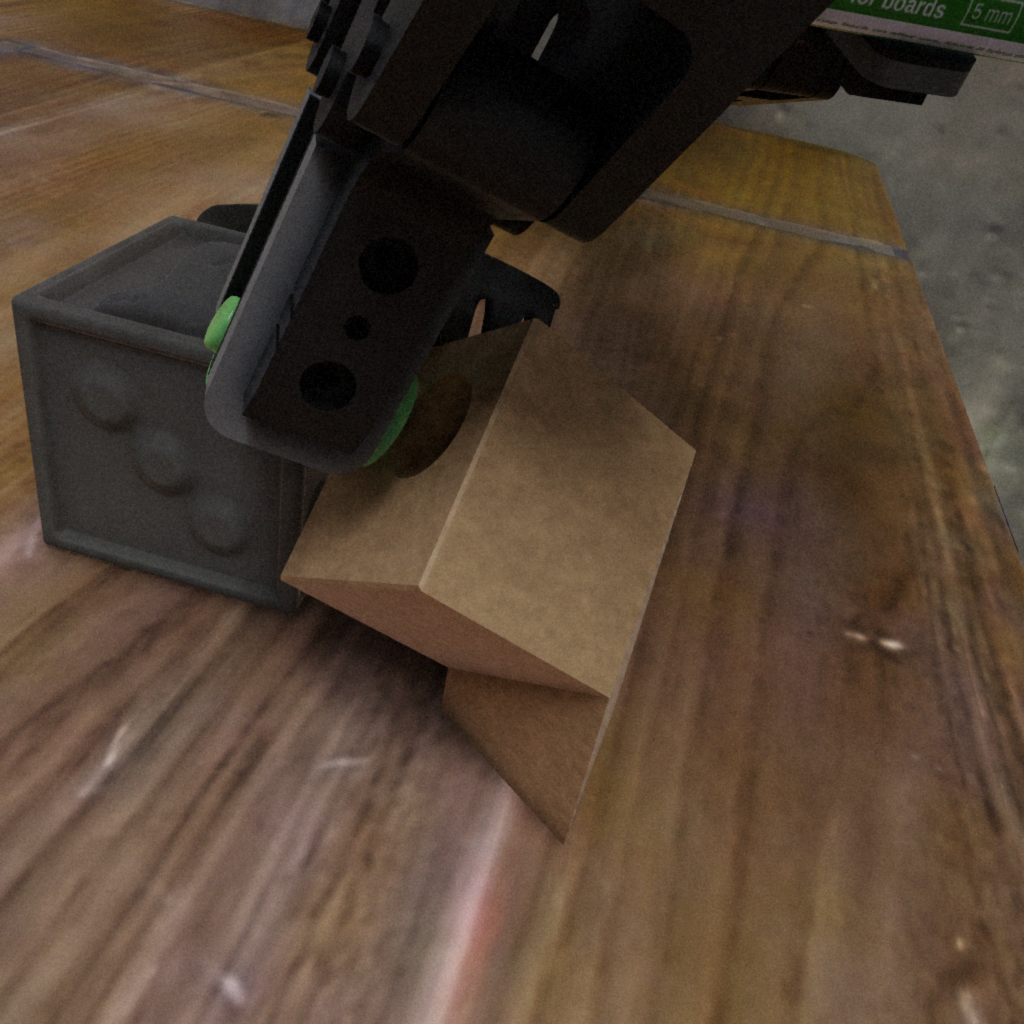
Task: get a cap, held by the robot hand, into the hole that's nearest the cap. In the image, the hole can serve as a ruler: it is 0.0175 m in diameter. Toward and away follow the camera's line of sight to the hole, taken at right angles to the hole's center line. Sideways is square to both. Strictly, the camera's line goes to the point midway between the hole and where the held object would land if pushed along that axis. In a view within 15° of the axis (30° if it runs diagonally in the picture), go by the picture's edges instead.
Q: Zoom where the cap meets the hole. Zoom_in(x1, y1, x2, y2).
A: zoom_in(150, 160, 590, 600)
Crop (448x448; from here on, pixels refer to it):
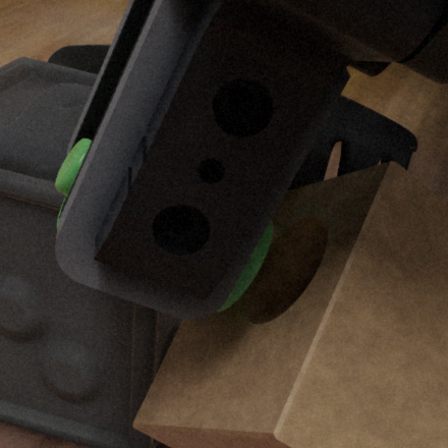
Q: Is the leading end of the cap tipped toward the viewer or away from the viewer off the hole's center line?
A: toward
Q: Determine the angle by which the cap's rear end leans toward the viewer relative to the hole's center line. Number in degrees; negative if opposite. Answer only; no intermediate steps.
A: -3
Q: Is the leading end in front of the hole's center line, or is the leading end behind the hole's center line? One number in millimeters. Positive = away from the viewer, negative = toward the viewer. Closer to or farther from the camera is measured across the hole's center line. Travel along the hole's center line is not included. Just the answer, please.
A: 5
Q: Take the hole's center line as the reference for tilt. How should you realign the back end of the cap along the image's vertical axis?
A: Tilt it up
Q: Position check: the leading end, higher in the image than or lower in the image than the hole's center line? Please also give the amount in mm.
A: lower, 3 mm
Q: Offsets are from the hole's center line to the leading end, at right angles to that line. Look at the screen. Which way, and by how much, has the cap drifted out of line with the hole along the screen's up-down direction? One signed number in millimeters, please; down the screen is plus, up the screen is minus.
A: +3 mm
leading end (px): (240, 263)
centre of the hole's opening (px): (284, 269)
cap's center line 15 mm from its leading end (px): (149, 209)
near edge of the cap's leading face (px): (257, 275)
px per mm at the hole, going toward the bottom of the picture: 7.2
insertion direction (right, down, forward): [0.70, 0.47, 0.53]
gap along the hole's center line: 4 mm
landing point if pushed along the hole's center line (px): (261, 277)
